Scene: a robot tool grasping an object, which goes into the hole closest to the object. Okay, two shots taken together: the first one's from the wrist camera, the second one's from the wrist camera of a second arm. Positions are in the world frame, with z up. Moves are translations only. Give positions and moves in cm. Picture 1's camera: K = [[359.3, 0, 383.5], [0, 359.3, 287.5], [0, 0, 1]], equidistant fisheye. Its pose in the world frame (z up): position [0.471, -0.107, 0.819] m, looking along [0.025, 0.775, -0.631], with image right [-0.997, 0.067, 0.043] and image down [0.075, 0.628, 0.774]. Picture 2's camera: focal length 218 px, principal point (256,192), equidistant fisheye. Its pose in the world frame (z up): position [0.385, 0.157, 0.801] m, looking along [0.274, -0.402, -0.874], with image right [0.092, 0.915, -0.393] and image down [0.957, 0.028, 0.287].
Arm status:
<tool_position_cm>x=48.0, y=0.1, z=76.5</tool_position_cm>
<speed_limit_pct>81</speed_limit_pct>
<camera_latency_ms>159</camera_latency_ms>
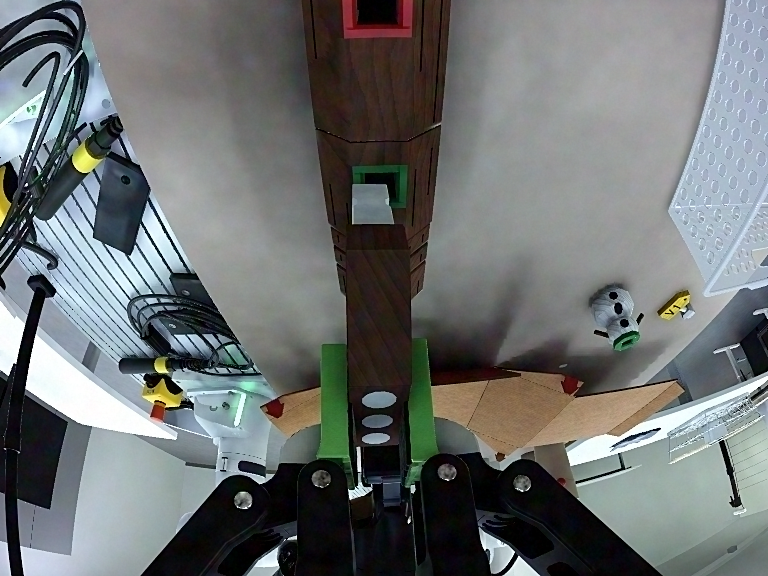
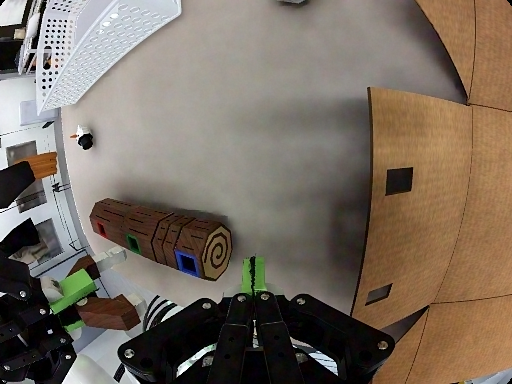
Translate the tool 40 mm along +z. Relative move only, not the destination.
x=0.0, y=0.0, z=4.0
